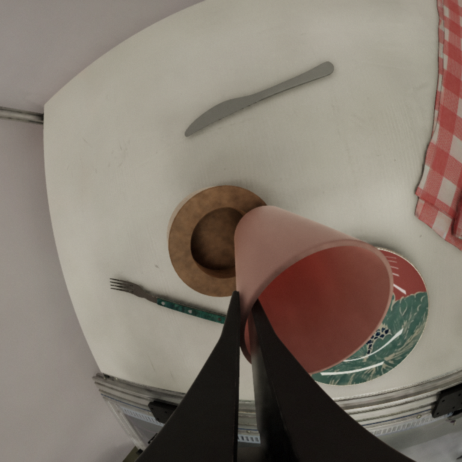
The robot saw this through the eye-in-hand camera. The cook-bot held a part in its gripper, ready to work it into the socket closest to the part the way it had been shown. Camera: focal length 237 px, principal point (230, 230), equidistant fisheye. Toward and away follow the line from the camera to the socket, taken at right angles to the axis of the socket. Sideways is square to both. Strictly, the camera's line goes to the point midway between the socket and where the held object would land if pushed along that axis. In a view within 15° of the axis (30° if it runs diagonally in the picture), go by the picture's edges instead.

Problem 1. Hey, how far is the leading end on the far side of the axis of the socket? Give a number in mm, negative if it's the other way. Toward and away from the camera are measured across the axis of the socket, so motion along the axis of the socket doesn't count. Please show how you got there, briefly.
Leading end at (265, 236), socket at (226, 243)
Gap along the axis ≈ 7.5 mm
Pushed straight in, it lands at (262, 234)
Its miss has a component of 26.9 px to the far side
Scale that way ≈ 0.96 px/mm
Offset = 26.9 / 0.96 = 28.0 mm
Answer: 28.0

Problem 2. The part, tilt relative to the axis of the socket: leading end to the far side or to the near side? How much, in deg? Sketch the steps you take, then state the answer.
Leading end at (265, 236)
50 mm back along its center line: (281, 258)
If it were straight, that would be at (293, 247)
The difference has a component of 4.6 px to the near side
At about 1.07 px/mm, that's 4.6 / 1.07 = 4.3 mm
Its tail end leans asin(4.3 / 50) = 5° that way, so its leading end points to the far side
Answer: far side, 5°

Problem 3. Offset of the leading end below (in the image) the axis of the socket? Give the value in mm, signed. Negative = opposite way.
-23.6

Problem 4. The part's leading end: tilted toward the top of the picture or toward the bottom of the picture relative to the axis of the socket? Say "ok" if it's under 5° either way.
up

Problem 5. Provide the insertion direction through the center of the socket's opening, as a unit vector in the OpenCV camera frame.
[-0.30, -0.16, 0.94]

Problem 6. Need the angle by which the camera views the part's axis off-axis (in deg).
25°

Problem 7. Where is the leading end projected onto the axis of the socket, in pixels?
(229, 245)
